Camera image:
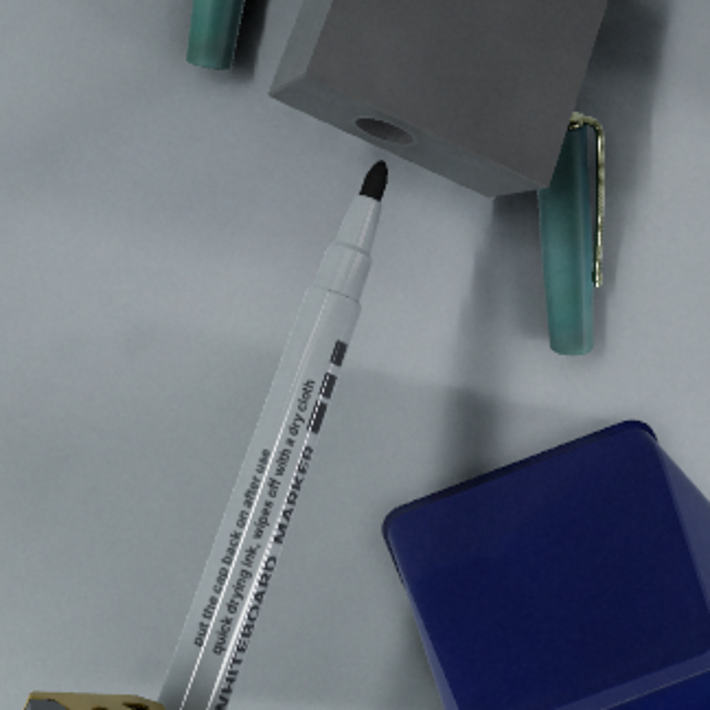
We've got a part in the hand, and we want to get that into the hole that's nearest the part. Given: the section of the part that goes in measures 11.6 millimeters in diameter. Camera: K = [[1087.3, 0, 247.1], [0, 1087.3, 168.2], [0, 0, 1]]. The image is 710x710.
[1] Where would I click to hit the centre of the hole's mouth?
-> (384, 131)

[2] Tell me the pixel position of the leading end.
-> (382, 161)

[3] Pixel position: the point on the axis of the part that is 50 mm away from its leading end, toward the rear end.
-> (299, 399)

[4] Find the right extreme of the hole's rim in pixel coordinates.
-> (413, 141)

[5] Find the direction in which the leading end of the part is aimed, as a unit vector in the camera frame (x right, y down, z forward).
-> [0.35, -0.91, 0.23]

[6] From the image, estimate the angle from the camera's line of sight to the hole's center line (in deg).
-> 74 deg

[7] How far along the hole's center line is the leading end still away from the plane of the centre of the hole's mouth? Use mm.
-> 6.1 mm

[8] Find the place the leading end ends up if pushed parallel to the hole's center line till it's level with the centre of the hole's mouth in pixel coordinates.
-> (392, 133)

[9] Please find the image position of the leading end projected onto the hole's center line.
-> (374, 158)

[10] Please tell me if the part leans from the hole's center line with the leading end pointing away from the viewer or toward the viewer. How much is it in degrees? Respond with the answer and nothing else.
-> away, 1 deg

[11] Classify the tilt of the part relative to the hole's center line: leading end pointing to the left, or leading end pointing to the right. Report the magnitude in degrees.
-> 0 deg

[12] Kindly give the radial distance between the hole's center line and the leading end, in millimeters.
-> 1.7 mm
